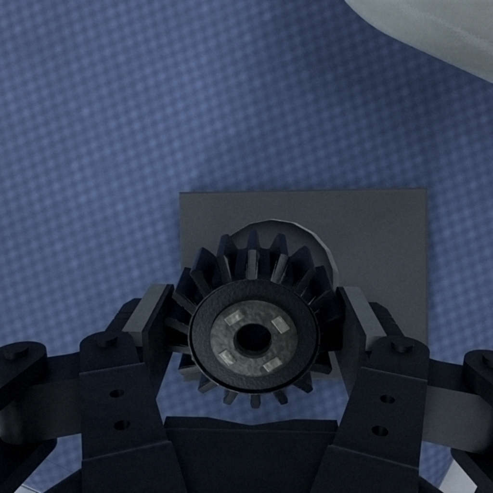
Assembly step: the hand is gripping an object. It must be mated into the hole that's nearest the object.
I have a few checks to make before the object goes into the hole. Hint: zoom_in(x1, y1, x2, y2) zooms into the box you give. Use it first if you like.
zoom_in(150, 140, 430, 420)
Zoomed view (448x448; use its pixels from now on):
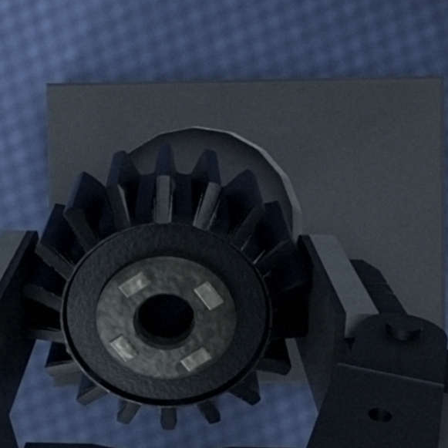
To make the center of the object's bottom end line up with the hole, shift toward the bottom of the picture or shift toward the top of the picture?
Up
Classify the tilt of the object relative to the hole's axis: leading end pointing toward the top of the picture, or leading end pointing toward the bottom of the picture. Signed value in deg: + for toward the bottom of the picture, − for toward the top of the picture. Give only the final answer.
-18
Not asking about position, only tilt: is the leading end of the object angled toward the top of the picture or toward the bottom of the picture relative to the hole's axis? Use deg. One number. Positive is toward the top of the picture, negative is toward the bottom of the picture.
18
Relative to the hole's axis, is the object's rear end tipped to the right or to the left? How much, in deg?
1 deg left
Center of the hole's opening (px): [197, 232]
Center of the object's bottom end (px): [167, 263]
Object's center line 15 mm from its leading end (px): [166, 300]
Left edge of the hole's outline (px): [92, 232]
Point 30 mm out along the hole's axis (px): [204, 249]
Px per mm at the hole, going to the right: 4.0
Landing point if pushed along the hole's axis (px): [166, 240]
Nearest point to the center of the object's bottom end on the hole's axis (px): [206, 254]
